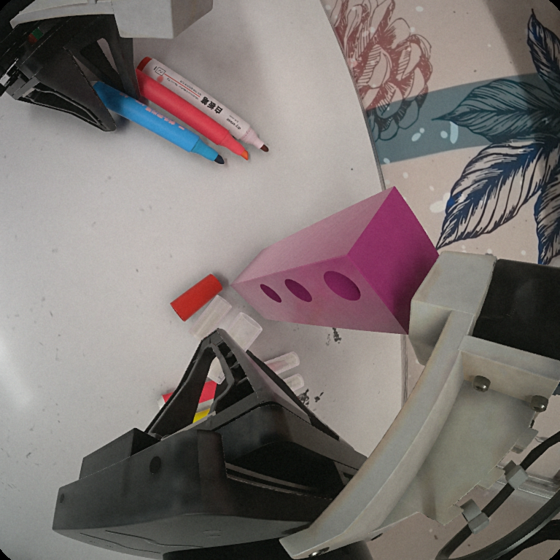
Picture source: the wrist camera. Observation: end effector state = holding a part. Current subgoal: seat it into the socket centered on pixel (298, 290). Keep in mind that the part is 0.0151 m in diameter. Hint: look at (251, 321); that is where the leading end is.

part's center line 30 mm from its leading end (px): (215, 366)
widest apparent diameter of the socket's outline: 34 px
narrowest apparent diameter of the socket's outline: 12 px
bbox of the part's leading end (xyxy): [239, 311, 262, 330]
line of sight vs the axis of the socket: 69°
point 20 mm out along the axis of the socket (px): (273, 322)
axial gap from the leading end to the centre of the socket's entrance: 23 mm
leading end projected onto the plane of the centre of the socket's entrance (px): (277, 289)

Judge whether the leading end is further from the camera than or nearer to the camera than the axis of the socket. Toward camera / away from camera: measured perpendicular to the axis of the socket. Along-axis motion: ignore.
further

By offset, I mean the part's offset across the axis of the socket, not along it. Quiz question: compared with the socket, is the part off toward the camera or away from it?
Away from it

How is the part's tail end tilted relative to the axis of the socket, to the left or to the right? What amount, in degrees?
right, 2°
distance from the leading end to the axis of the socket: 20 mm
